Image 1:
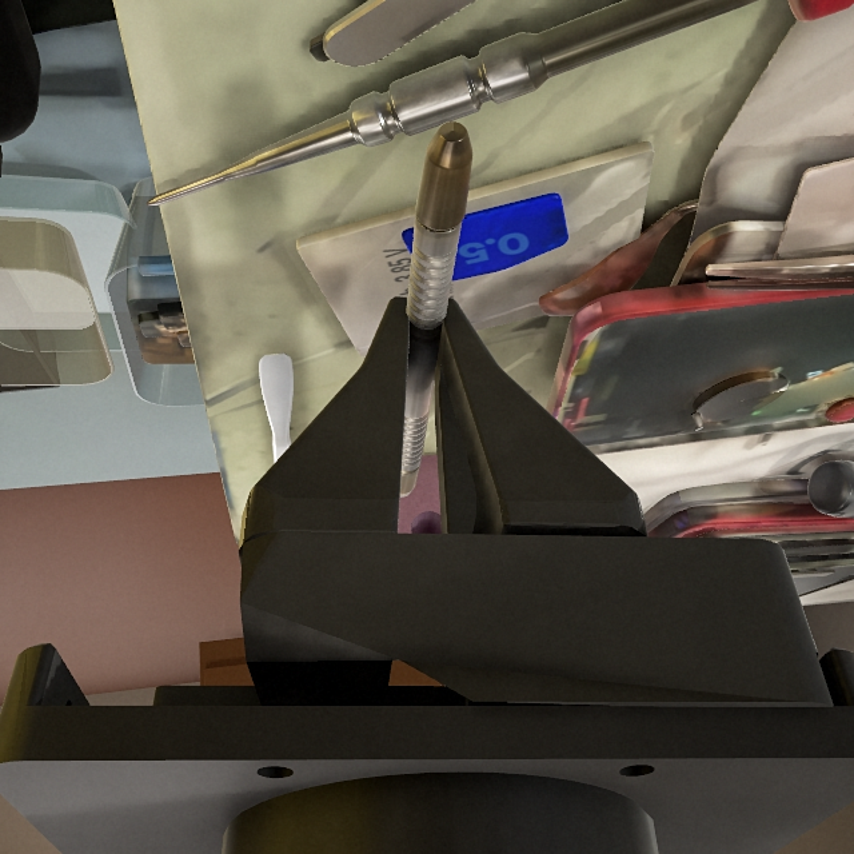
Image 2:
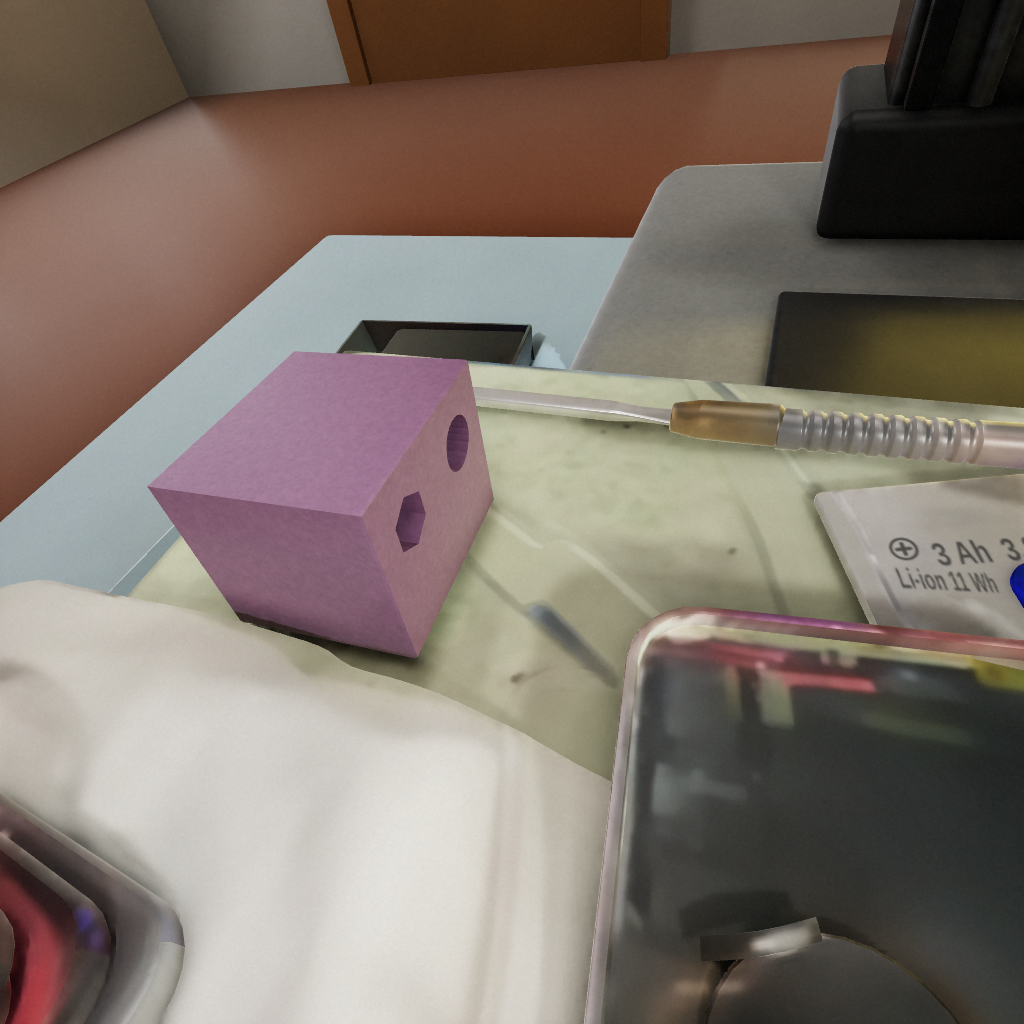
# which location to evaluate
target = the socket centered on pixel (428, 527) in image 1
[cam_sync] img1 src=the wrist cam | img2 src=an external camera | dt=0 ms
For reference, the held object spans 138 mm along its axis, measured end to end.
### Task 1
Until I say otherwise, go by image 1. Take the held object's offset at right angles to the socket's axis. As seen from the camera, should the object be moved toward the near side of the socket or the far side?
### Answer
far
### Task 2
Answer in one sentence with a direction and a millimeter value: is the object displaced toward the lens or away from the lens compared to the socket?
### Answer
It is displaced 5.1 mm toward the lens.
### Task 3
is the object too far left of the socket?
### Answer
yes
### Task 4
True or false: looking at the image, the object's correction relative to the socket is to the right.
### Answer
True
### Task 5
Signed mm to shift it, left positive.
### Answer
-10.3 mm
